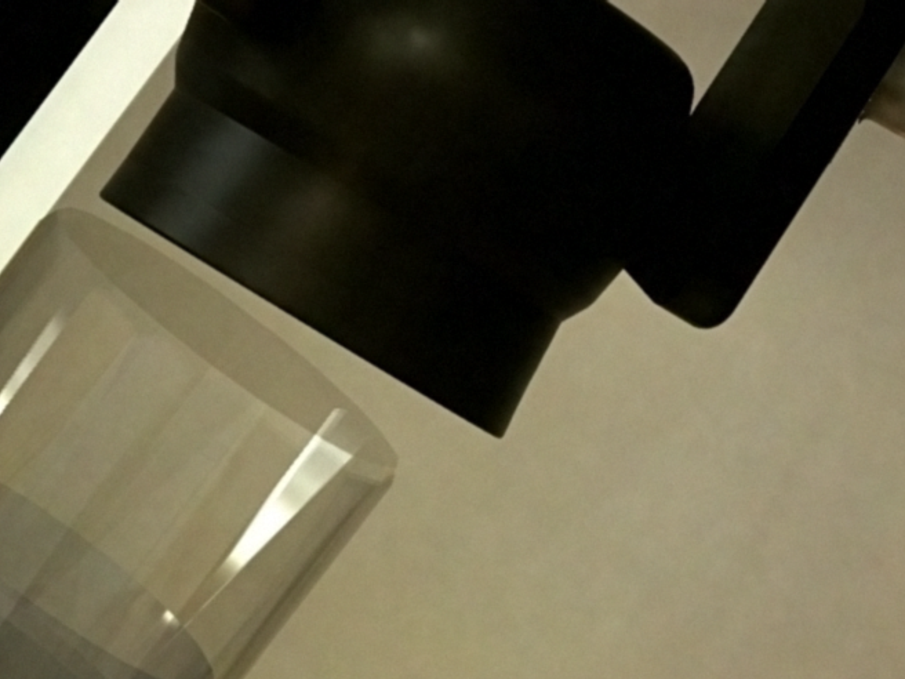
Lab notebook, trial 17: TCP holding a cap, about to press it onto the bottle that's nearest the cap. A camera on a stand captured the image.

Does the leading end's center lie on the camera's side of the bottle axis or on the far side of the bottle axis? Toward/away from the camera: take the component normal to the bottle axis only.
Far side

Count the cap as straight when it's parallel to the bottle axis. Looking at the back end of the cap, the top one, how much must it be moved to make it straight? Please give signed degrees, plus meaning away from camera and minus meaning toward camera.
-7°

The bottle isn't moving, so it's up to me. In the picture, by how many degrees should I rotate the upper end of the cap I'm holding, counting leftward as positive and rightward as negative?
-6°

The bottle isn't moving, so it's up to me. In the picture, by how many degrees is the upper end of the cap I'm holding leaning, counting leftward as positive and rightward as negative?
6°

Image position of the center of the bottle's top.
(228, 335)

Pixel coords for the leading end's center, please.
(300, 318)

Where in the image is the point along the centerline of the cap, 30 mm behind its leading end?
(453, 66)

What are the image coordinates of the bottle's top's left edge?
(56, 205)

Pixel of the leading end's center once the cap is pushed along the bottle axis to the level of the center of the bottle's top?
(268, 360)
